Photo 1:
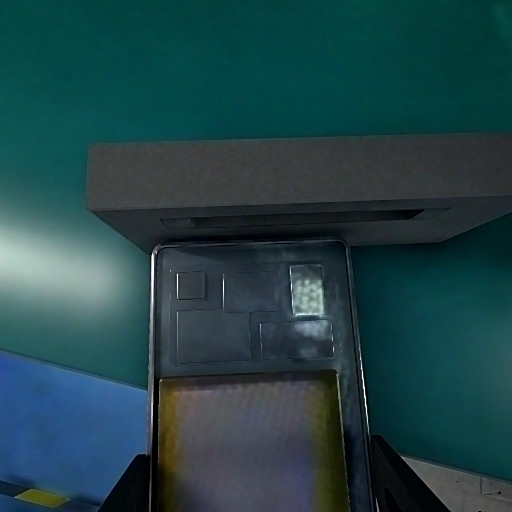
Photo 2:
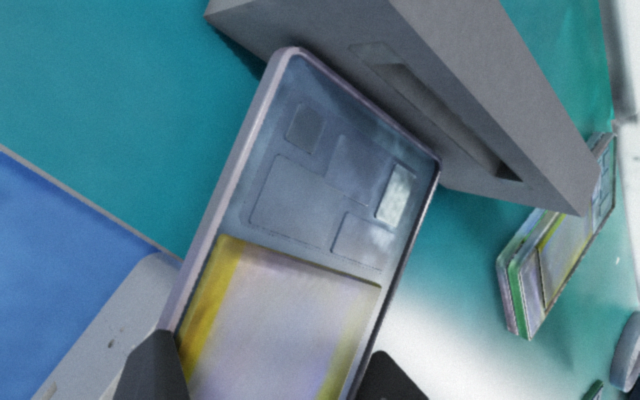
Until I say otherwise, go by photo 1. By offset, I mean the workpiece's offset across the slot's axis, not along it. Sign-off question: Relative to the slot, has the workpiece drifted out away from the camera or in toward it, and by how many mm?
Out away from the camera, 17 mm

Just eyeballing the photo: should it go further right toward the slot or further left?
It should go further right.

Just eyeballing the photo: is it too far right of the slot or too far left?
It's too far left.
